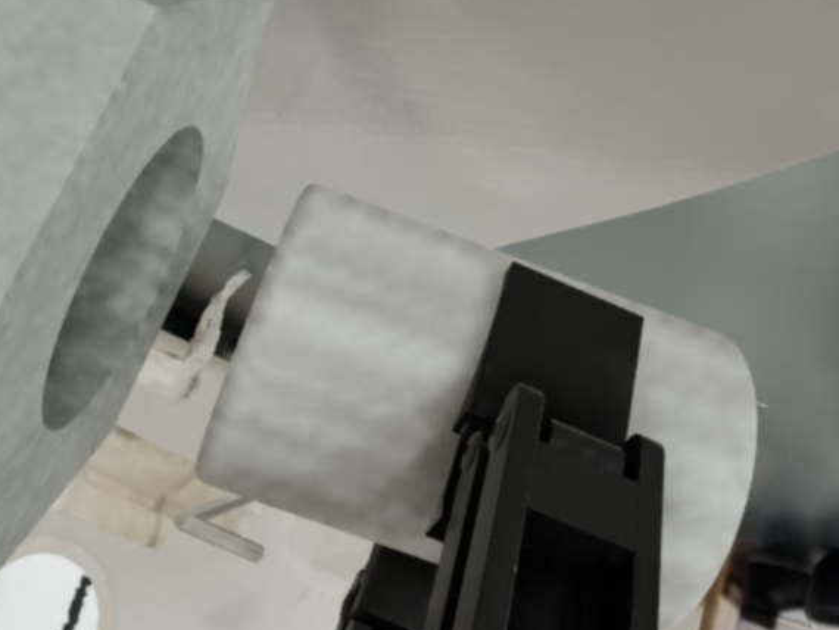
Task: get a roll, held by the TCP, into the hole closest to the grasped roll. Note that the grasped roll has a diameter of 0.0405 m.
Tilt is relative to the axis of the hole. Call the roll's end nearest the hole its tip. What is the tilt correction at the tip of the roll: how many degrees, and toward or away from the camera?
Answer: 3° away from the camera
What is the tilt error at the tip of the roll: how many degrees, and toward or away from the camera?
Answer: 3° toward the camera
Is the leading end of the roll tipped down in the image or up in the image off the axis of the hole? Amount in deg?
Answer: 3 deg down
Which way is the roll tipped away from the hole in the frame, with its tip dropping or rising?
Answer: dropping
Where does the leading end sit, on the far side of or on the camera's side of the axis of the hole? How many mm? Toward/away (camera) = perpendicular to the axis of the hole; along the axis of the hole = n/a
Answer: 0.4 mm to the camera's side
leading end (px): (251, 324)
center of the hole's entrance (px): (130, 274)
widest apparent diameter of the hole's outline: 337 px
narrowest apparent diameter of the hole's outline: 74 px
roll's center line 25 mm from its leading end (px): (429, 388)
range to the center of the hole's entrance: 13.1 cm
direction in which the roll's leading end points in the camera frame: [-0.93, -0.35, -0.07]
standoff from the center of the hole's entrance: 17.1 mm
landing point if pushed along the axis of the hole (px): (130, 273)
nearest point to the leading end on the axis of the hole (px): (251, 325)
